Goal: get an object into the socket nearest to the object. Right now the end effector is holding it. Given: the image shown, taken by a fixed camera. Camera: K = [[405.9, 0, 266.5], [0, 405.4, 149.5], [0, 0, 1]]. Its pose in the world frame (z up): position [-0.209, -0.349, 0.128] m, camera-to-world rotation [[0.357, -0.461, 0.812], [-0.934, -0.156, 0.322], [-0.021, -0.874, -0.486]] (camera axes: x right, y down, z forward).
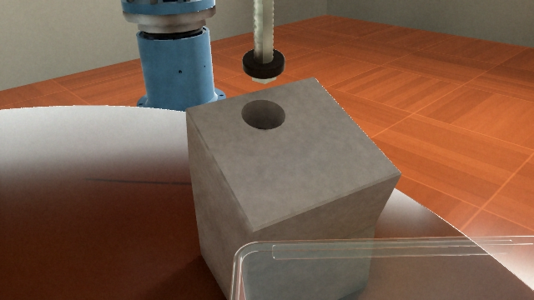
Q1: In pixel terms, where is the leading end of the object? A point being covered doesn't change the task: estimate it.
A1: [263, 76]

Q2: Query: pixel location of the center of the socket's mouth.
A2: [263, 114]

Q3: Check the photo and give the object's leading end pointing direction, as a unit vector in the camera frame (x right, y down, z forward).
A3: [0.00, 0.70, 0.72]

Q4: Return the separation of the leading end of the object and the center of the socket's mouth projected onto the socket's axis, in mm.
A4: 11.5

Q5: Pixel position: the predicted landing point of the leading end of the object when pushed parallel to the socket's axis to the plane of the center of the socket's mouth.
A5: [260, 102]

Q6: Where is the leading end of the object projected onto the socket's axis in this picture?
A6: [266, 87]

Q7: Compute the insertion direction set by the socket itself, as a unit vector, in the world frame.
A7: [0.24, 0.22, -0.95]

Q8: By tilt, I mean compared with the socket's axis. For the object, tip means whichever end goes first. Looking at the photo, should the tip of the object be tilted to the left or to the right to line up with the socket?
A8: To the left.

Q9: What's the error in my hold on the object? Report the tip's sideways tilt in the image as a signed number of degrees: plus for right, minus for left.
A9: 6°

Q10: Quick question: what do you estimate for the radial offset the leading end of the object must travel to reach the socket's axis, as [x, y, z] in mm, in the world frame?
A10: [-5.0, -2.9, -2.0]

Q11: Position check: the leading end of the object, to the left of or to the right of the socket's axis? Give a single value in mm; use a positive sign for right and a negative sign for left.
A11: -1.4

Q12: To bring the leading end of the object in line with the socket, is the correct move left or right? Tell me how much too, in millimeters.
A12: 1.4 mm right

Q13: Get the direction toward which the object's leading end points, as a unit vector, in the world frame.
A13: [0.26, 0.12, -0.96]

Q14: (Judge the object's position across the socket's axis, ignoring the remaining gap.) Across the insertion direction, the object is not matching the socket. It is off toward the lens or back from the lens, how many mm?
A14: Back from the lens, 6.0 mm.

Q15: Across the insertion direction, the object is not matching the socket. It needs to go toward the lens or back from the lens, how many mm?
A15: Toward the lens, 6.0 mm.

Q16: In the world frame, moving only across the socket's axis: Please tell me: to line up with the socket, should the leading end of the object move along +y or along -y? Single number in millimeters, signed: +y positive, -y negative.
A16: -2.9

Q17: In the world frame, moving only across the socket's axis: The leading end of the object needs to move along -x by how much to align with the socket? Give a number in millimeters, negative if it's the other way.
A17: 5.0
